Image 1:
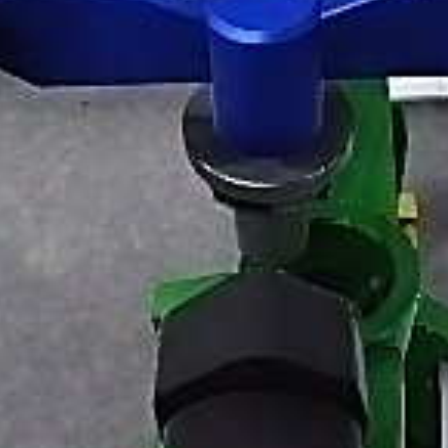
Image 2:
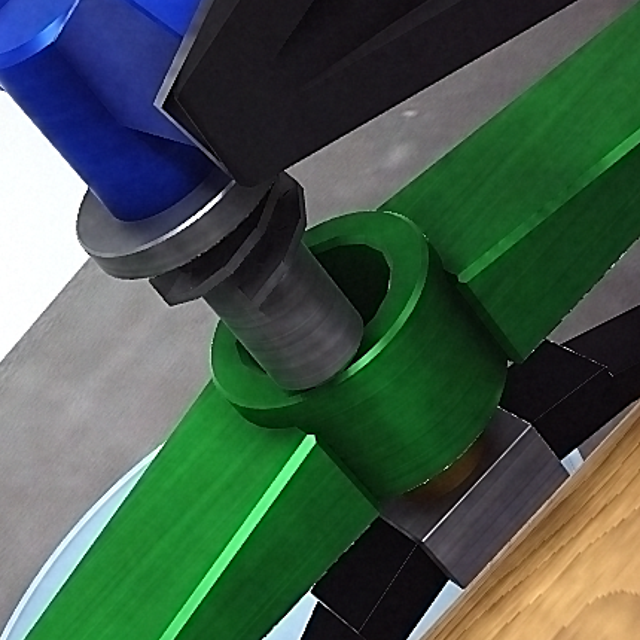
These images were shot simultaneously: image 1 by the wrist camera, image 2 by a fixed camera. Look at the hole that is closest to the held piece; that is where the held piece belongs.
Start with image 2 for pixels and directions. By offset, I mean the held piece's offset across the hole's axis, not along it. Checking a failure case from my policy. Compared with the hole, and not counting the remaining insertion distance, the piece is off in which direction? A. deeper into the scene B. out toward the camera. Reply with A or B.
B

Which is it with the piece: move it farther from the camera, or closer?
Move it farther from the camera, 10.5 mm.

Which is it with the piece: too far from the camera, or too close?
Too close to the camera, 10.5 mm.
